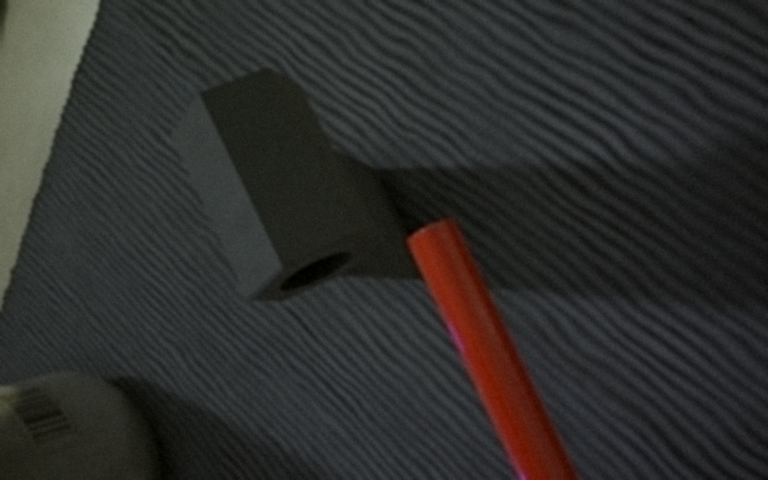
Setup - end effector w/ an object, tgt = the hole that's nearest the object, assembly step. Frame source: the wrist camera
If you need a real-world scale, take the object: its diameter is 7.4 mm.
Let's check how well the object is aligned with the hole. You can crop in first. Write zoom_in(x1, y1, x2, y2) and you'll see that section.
zoom_in(190, 20, 650, 480)
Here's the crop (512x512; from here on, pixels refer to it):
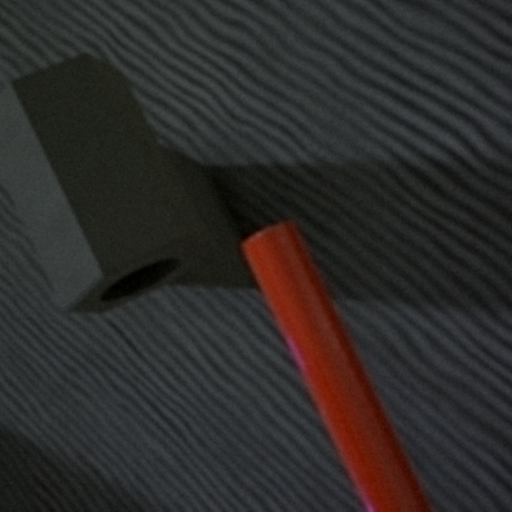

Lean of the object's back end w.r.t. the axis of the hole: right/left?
Left

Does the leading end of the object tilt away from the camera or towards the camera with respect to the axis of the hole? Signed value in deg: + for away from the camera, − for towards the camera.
-4

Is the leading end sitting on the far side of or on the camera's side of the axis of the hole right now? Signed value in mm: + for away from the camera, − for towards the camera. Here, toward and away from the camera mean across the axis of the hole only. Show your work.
Leading end at [267, 233], hole at [140, 279]
Gap along the axis ≈ 5.2 mm
Pushed straight in, it lands at [249, 199]
Its miss has a component of 22.5 px towards the camera
Scale that way ≈ 1.78 px/mm
Offset = 22.5 / 1.78 = 12.6 mm
=> -12.6

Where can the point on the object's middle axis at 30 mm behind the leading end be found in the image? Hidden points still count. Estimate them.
[369, 448]

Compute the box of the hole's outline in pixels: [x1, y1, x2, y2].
[99, 257, 181, 301]

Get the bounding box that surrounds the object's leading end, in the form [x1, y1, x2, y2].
[241, 220, 292, 246]

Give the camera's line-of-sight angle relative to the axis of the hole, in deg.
77 deg

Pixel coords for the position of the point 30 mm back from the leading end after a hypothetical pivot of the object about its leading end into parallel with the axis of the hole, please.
[379, 444]
